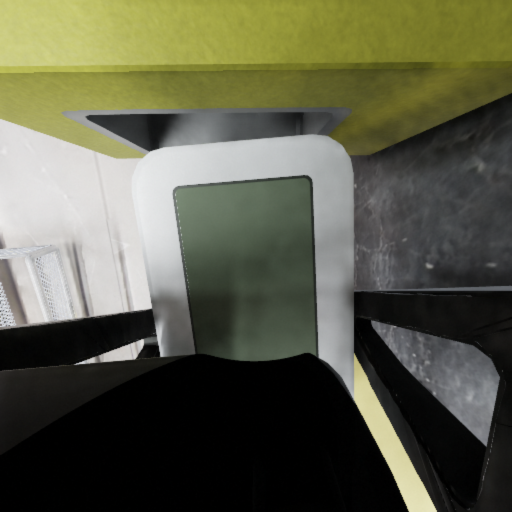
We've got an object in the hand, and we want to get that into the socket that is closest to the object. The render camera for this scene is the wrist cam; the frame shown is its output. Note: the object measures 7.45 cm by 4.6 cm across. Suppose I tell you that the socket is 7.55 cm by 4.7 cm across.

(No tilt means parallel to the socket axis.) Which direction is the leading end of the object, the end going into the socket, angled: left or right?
left

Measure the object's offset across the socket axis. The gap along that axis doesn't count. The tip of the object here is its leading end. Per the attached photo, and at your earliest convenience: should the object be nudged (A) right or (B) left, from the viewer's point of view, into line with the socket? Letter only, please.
B

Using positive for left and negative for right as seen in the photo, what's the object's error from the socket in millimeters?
-8.5 mm

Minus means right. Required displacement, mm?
8.5 mm

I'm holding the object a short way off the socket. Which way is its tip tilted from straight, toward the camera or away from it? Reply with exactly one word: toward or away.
away

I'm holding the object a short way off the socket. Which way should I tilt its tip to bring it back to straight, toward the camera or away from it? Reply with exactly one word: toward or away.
toward
